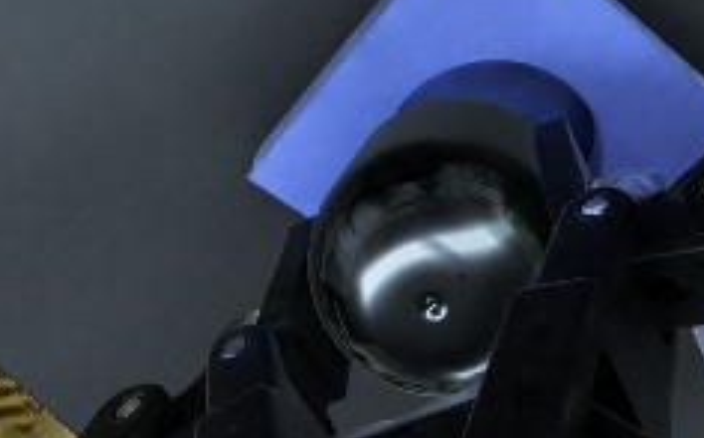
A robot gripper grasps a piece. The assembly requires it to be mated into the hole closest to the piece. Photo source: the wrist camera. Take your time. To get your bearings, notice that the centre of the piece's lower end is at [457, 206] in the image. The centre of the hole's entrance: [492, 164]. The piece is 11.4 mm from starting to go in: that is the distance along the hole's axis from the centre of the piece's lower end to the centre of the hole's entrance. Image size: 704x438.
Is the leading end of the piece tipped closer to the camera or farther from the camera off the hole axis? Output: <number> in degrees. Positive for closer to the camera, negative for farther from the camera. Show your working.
If it were straight, the piece would be seen about 32° from end-on
It's seen about 20° from end-on
Its back end leans 32 - 20 = 12° closer to the camera, so its leading end points farther from the camera
Answer: -12
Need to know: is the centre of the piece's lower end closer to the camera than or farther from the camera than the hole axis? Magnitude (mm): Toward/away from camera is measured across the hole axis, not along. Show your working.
Leading end at [457, 206], hole at [492, 164]
Gap along the axis ≈ 11.4 mm
Pushed straight in, it lands at [456, 182]
Its miss has a component of 15.5 px farther from the camera
Scale that way ≈ 3.53 px/mm
Offset = 15.5 / 3.53 = 4.4 mm
Answer: farther, 4.4 mm
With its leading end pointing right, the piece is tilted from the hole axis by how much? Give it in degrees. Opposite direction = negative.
+5
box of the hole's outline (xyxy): [381, 60, 603, 254]
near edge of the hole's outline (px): [484, 60]
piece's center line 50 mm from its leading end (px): [434, 300]
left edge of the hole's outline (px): [382, 173]
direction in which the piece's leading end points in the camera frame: [0.09, -0.27, 0.96]
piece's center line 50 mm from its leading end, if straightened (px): [463, 352]
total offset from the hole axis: 10.3 mm
